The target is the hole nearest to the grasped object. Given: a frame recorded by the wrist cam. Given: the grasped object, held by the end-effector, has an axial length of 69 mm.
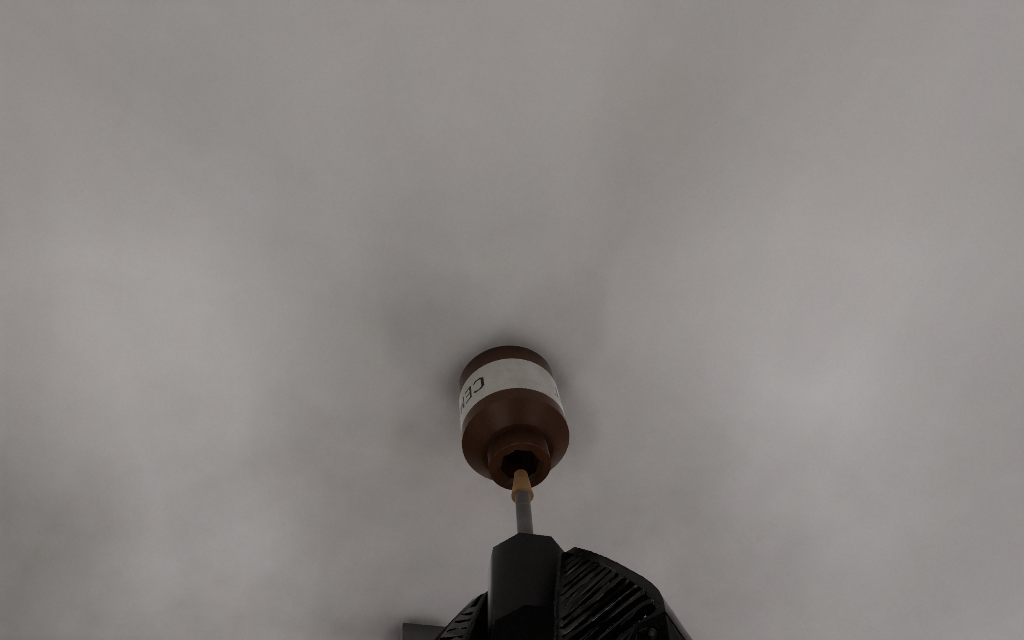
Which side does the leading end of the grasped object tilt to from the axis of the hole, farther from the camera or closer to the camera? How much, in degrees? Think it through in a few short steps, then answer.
If it were straight, the grasped object would be seen about 42° from end-on
It's seen about 37° from end-on
Its rear end leans 42 - 37 = 5° closer to the camera, so its leading end points farther from the camera
=> Farther, 5 deg
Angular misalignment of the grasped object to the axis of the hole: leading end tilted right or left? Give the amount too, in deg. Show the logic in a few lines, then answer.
Leading end at x=520, y=471
50 mm back along its center line: x=529, y=580
If it were straight, that would be at x=540, y=592
The difference has a component of 9.4 px left
At about 3.55 px/mm, that's 9.4 / 3.55 = 2.6 mm
Its rear end leans asin(2.6 / 50) = 3° that way, so its leading end points right
=> Right, 3 deg
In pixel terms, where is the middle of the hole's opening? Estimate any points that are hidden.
x=520, y=467
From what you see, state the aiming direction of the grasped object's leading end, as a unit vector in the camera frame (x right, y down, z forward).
[-0.04, -0.40, 0.91]
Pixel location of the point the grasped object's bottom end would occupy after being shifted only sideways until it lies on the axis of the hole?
x=521, y=472
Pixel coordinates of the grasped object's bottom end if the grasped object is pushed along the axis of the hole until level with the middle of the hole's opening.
x=519, y=466
